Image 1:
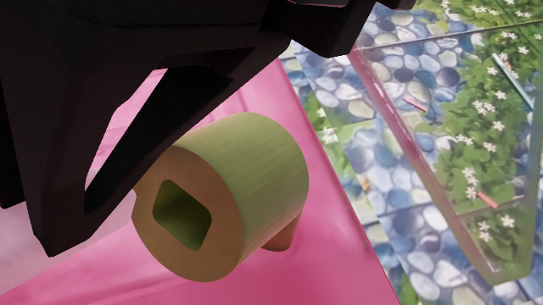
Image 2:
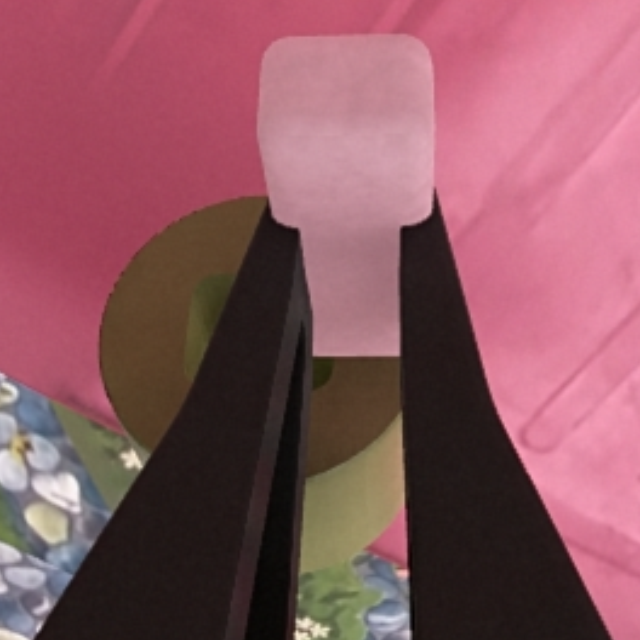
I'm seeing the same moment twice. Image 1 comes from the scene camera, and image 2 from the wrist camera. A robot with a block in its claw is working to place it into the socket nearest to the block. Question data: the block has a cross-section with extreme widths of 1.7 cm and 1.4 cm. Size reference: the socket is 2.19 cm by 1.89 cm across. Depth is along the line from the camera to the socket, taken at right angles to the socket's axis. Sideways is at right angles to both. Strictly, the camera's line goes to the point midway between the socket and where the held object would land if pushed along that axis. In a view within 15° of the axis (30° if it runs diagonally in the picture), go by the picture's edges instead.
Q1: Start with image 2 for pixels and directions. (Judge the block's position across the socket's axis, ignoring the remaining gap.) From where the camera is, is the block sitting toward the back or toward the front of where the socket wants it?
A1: front

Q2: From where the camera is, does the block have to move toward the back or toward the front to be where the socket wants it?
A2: back

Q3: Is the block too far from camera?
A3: No

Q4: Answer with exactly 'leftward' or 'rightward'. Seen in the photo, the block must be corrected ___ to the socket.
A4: leftward

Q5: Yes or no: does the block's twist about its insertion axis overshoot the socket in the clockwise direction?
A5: No

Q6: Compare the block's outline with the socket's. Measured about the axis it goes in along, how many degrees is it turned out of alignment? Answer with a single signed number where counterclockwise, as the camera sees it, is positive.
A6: +2 degrees

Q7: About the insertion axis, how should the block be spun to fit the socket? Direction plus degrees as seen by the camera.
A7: CW 2°
